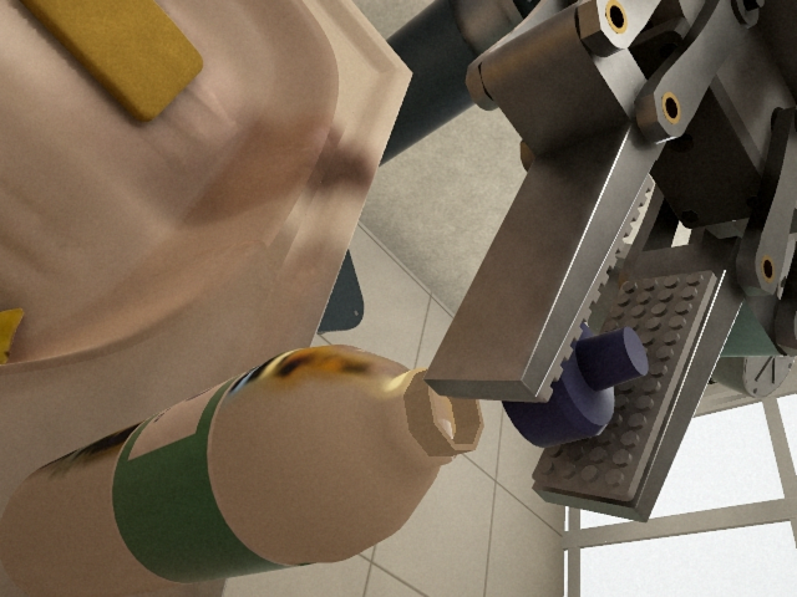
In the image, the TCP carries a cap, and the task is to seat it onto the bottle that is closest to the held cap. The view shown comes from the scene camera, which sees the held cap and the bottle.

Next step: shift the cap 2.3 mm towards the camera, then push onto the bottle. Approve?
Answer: No. That move goes the wrong way. Move the cap 2.3 mm away from the camera. Then guide it straight on.
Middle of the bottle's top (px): (457, 407)
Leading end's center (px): (529, 384)
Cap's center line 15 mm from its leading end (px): (599, 362)
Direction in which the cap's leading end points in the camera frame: [-0.73, 0.35, 0.59]
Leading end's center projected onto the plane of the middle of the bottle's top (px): (451, 408)
